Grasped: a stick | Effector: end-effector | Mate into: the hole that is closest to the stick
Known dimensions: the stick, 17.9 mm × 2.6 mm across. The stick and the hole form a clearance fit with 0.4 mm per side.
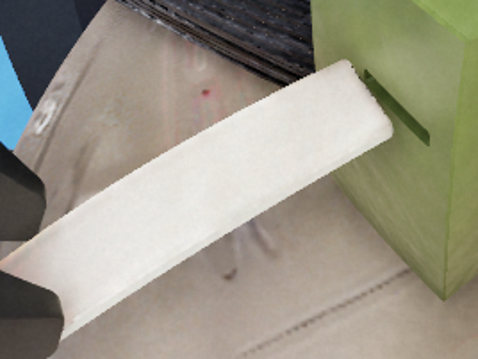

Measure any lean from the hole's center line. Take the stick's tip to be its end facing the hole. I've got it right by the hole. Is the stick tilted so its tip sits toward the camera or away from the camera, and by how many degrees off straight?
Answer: Tip toward the camera, 10.6°
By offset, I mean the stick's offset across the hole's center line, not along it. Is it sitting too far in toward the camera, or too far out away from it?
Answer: Too far out away from it
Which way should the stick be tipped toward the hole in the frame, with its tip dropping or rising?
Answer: dropping
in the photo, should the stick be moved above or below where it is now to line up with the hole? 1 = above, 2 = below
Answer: 2
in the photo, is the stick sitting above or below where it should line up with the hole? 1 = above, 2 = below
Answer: 1
